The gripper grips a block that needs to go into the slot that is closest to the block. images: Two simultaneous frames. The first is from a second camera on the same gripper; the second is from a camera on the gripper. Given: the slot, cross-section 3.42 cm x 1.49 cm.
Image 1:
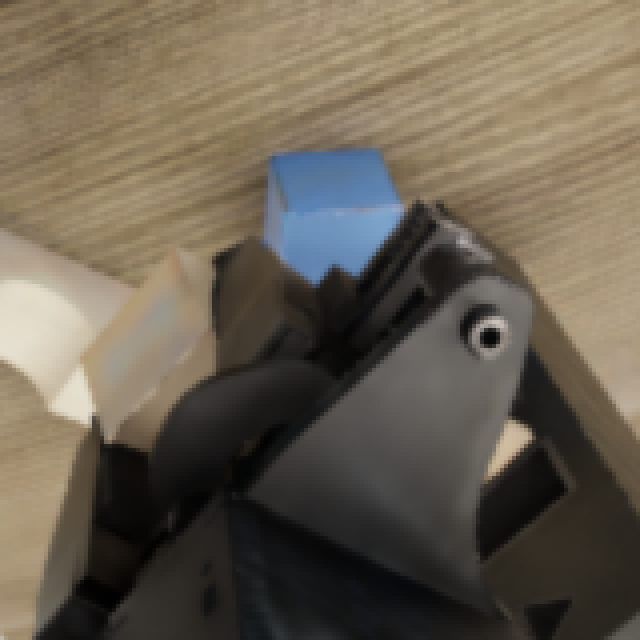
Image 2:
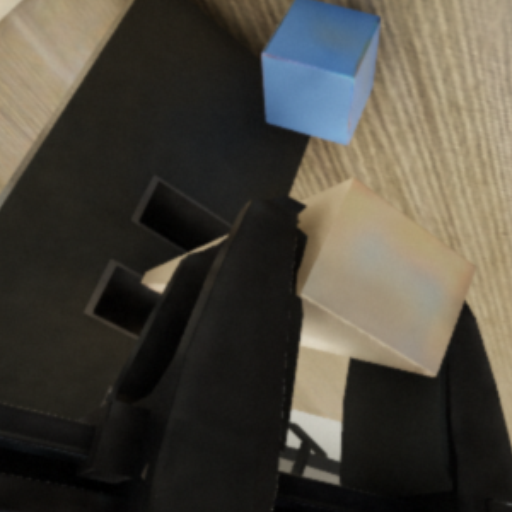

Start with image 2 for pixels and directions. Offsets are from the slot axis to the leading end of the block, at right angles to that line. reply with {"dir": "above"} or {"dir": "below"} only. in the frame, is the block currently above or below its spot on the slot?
{"dir": "above"}

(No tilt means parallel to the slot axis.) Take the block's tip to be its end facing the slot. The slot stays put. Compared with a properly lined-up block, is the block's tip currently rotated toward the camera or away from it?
The tip is rotated 8° away from the camera.

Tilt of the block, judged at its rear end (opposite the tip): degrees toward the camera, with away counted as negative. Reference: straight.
8°

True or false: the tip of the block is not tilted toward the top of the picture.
False

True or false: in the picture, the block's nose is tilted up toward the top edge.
True

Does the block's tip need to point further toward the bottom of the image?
Yes

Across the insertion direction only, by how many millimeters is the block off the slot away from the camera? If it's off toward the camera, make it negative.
+7.4 mm

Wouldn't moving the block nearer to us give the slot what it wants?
Yes

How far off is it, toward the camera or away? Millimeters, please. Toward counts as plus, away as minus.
-7.4 mm
